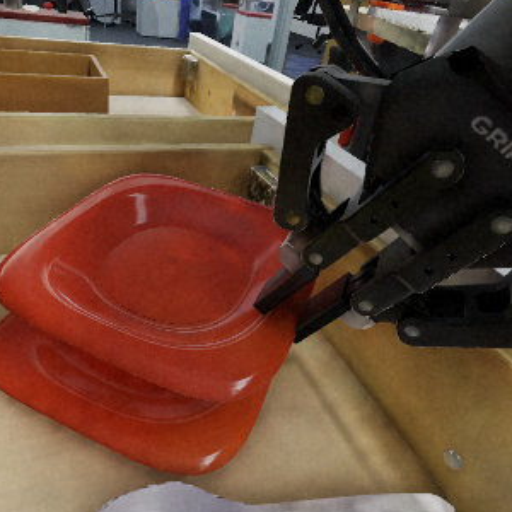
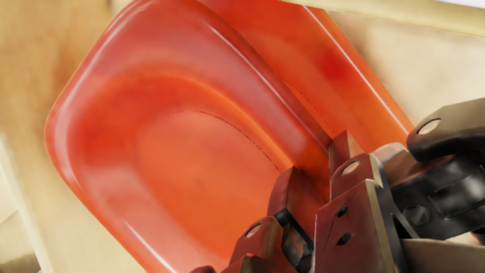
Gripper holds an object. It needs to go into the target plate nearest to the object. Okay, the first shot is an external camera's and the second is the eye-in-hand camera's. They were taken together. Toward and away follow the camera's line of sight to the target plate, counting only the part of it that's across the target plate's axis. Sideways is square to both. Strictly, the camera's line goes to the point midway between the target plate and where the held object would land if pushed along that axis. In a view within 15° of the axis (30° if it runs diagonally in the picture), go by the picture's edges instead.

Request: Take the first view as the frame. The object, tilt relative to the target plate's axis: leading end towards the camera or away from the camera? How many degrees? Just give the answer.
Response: Away, 4°

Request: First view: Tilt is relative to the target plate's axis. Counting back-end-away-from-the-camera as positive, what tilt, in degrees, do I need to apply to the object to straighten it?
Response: 4 degrees

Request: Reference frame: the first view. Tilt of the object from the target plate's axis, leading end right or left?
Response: Right

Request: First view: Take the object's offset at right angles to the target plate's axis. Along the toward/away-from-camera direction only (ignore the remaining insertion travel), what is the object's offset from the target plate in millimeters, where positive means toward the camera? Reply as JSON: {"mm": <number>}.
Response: {"mm": 0.9}

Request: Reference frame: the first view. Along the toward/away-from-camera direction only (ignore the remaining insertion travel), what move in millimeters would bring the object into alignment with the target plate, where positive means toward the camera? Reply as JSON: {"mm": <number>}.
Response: {"mm": -0.9}
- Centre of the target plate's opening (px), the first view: [153, 318]
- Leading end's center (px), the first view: [174, 270]
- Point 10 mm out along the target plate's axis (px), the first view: [153, 306]
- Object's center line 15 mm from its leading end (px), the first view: [175, 249]
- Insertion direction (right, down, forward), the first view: [-0.12, 0.84, 0.53]
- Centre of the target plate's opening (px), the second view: [254, 159]
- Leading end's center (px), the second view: [215, 190]
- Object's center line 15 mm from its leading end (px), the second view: [196, 213]
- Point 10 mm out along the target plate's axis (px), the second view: [244, 169]
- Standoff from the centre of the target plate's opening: 39.2 mm
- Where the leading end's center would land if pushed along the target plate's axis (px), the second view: [261, 146]
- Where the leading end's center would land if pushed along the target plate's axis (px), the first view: [169, 320]

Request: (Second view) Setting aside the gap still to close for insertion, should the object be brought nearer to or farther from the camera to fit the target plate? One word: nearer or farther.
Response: farther

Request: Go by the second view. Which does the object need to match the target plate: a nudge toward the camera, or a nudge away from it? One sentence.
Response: It needs a nudge away from the camera.
